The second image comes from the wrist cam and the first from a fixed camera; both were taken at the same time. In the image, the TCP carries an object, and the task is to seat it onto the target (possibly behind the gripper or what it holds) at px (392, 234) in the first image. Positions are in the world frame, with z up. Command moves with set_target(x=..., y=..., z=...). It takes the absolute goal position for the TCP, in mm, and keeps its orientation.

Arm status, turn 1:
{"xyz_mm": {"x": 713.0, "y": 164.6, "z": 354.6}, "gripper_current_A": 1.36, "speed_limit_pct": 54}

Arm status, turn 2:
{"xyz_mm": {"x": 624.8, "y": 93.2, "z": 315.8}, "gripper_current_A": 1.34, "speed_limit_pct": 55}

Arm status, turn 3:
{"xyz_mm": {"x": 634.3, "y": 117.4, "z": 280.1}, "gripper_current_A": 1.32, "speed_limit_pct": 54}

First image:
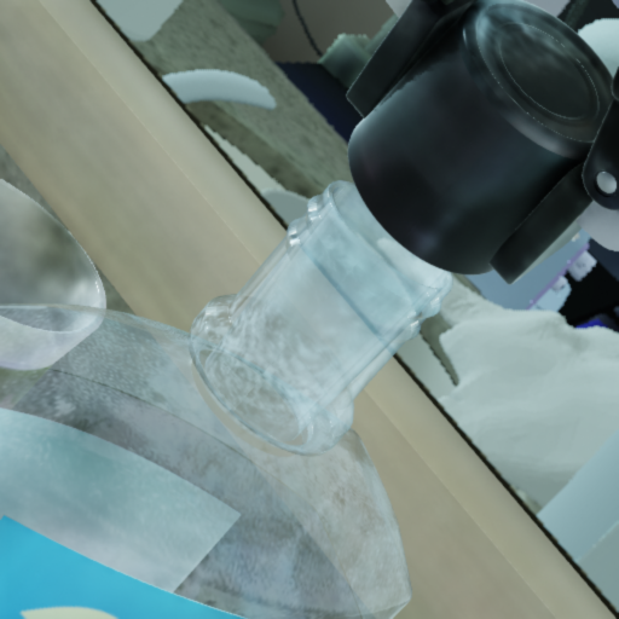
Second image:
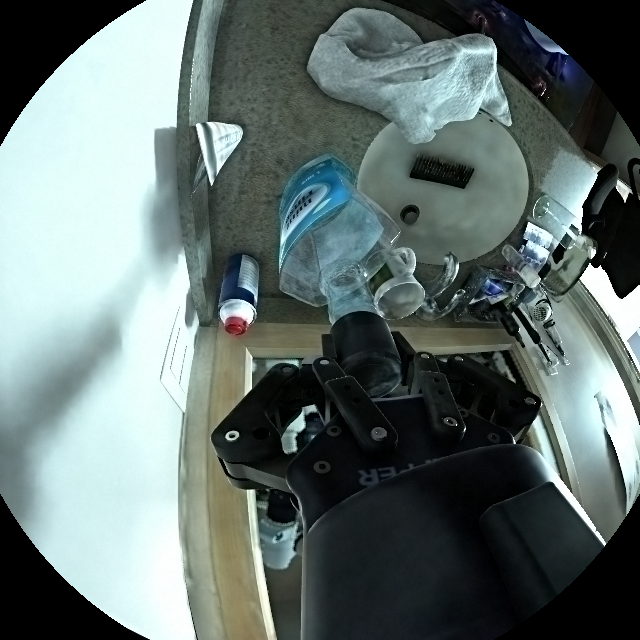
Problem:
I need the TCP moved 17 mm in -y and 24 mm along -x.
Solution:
set_target(x=610.3, y=100.4, z=280.1)
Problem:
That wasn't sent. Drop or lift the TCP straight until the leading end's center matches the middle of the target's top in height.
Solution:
set_target(x=634.3, y=117.4, z=268.9)
